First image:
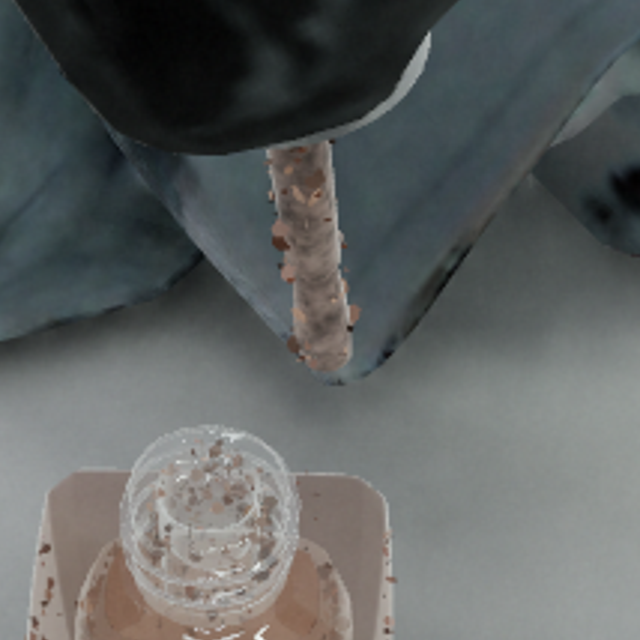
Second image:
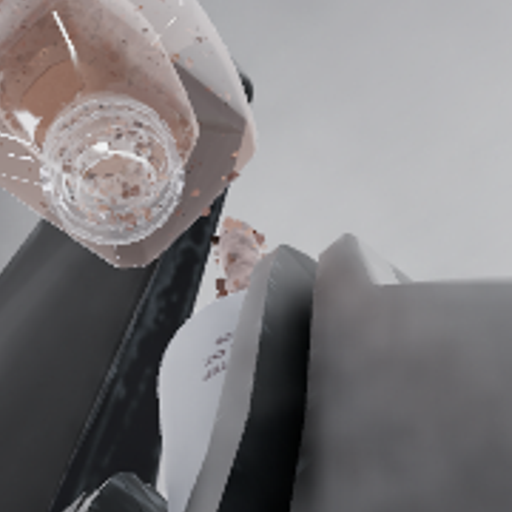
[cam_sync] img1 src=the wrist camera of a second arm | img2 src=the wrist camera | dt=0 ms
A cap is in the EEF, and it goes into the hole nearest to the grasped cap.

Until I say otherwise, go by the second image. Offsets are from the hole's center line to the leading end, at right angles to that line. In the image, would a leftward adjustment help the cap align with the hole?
Yes

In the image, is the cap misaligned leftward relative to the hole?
No

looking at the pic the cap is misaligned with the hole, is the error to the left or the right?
to the right

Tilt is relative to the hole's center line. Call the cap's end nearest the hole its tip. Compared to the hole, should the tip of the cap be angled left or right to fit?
Left.

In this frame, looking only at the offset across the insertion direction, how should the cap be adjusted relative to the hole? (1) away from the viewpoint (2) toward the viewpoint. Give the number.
2

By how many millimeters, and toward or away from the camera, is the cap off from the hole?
4 mm away from the camera.

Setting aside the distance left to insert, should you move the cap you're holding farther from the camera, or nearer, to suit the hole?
Nearer

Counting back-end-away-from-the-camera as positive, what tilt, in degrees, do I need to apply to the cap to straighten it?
6 degrees

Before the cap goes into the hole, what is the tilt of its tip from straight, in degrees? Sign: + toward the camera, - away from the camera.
-6°
